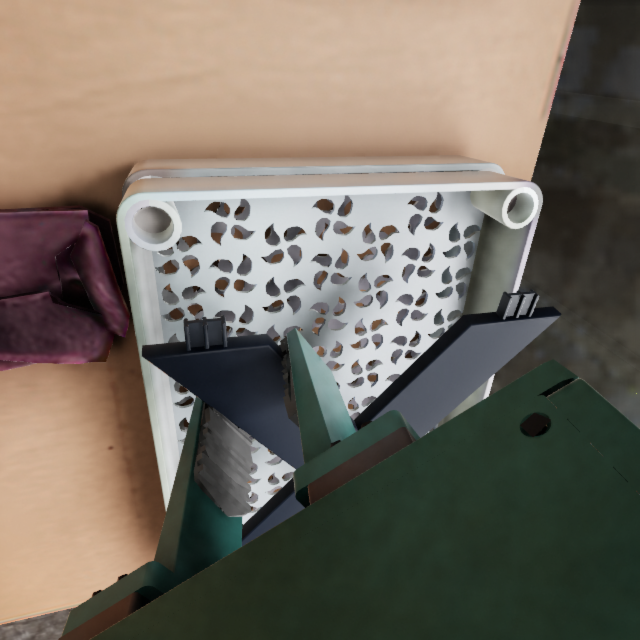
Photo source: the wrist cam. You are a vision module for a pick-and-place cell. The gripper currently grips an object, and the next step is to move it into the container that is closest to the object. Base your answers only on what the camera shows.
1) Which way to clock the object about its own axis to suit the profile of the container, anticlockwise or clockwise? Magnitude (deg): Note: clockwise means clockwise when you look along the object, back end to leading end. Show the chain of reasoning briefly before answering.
Across its leading end, its midline runs from [169, 486] to [495, 432]
Matched to the container, that would run from [169, 486] to [495, 433]
So it's rolled about 0°
So: 0°

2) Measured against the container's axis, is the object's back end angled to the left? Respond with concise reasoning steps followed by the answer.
Leading end at [346, 457]
10 mm back along its center line: [353, 475]
If it were straight, that would be at [354, 474]
The difference has a component of 1.7 px to the left
At about 2.29 px/mm, that's 1.7 / 2.29 = 0.7 mm
Its back end leans asin(0.7 / 10) = 4° that way, so its leading end points to the right
So: yes

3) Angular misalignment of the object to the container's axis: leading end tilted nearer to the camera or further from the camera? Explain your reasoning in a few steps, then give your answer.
Leading end at [346, 457]
10 mm back along its center line: [353, 475]
If it were straight, that would be at [354, 474]
The difference has a component of 1.4 px further from the camera
At about 1.47 px/mm, that's 1.4 / 1.47 = 1.0 mm
Its back end leans asin(1.0 / 10) = 6° that way, so its leading end points nearer to the camera
So: nearer

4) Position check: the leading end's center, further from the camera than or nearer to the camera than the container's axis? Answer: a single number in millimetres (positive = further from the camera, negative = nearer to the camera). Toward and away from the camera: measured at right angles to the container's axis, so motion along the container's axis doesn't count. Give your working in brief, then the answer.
Leading end at [346, 457], container at [335, 460]
Gap along the axis ≈ 23.5 mm
Pushed straight in, it lands at [330, 423]
Its miss has a component of 35.7 px nearer to the camera
Scale that way ≈ 1.35 px/mm
Offset = 35.7 / 1.35 = 26.4 mm
So: -26.4

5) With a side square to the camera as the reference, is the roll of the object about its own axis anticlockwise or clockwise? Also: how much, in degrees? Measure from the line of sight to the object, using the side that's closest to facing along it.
clockwise, 18°
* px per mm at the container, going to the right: 1.9
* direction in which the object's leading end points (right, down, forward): [-0.25, -0.59, 0.77]
